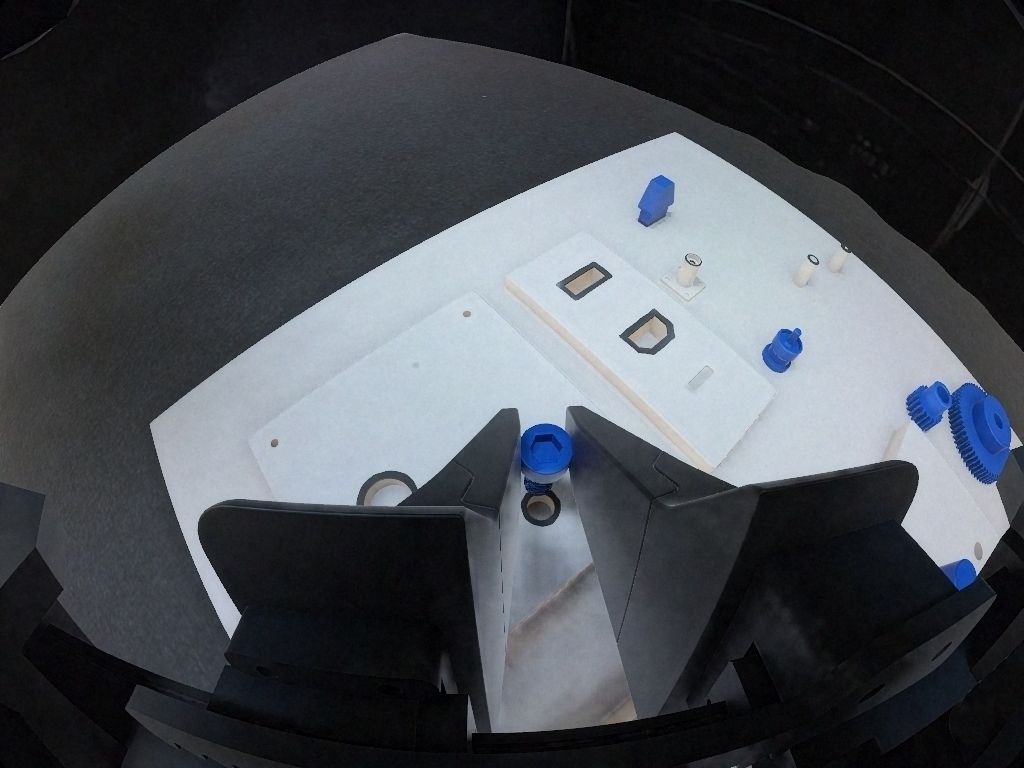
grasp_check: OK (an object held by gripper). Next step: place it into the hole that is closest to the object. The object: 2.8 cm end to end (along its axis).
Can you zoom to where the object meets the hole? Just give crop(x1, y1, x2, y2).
crop(480, 440, 600, 560)
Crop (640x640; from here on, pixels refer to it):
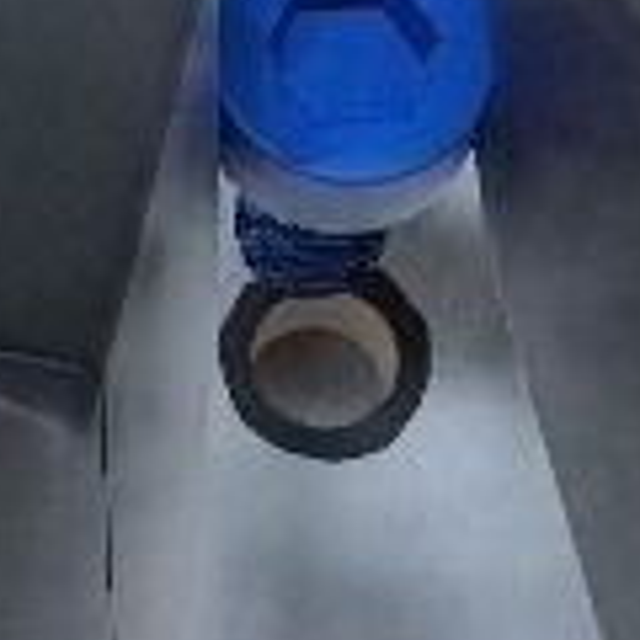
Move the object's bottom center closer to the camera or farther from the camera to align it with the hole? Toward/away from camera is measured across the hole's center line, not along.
Closer
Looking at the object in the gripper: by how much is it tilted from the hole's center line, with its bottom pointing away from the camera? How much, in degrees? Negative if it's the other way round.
1
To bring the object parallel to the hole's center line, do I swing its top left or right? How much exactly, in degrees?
0°
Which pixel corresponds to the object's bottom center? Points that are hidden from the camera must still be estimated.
[309, 227]
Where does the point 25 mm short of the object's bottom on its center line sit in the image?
[341, 67]
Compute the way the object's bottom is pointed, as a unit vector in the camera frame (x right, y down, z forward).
[0.00, 0.49, 0.87]
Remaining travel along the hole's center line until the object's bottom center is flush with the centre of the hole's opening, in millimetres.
Unclear when looking along the axis: about 3 to 18 mm. A side view would help.
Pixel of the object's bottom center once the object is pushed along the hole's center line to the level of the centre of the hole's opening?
[293, 296]
